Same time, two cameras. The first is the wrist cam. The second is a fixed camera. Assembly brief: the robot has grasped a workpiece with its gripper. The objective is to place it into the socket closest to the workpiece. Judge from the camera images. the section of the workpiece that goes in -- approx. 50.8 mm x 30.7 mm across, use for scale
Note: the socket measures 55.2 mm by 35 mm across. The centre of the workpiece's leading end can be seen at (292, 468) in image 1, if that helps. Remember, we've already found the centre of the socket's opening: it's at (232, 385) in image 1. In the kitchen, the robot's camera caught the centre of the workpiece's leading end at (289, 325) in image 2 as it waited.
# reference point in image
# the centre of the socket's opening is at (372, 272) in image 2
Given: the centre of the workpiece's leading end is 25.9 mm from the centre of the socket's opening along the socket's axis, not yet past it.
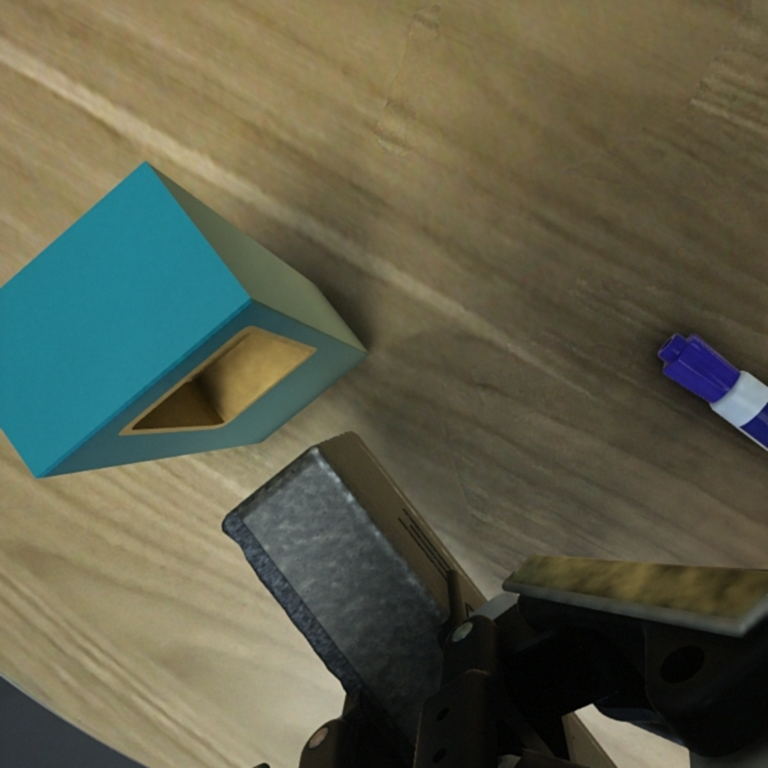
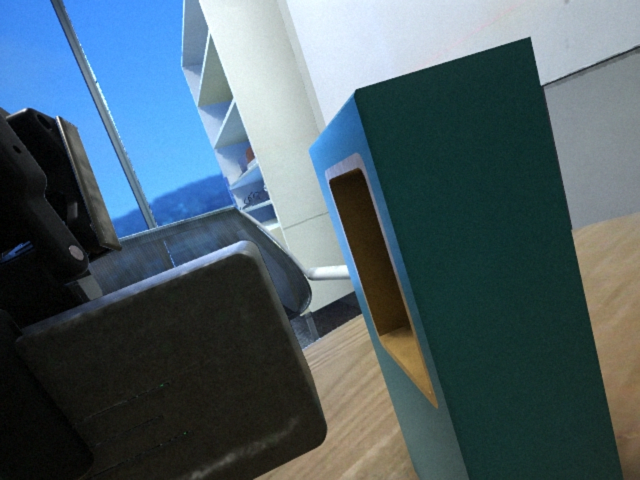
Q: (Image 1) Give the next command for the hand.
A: Swing the workpiece's back end 2° towards the camera, pivoting on its leading end. Move the workpiece 6 mm towards the camera. Then slide it straight in.
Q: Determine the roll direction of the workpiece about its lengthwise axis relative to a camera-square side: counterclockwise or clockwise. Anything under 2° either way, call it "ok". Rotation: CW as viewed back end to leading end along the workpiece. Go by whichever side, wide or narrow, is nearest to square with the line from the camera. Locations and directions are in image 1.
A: counterclockwise
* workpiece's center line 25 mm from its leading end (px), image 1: (351, 544)
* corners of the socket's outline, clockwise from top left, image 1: (126, 431), (246, 331), (311, 352), (223, 424)
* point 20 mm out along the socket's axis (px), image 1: (278, 447)
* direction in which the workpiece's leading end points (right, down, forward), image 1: [-0.62, -0.78, 0.08]
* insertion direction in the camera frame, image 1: [-0.61, -0.78, 0.12]
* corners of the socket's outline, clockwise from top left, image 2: (327, 180), (361, 166), (433, 398), (379, 337)
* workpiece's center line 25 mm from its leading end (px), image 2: (199, 365)
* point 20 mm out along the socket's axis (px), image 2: (303, 299)
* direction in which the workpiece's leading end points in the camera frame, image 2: [0.92, -0.38, 0.13]
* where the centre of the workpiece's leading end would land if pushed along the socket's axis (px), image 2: (376, 291)
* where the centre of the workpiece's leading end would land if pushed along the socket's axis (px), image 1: (235, 391)
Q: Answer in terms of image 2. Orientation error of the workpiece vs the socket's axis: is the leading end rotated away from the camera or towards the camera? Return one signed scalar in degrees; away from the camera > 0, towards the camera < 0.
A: -1
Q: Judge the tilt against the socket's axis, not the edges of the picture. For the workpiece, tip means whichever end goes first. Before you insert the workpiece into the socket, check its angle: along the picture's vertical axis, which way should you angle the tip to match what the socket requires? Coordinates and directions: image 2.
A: Down
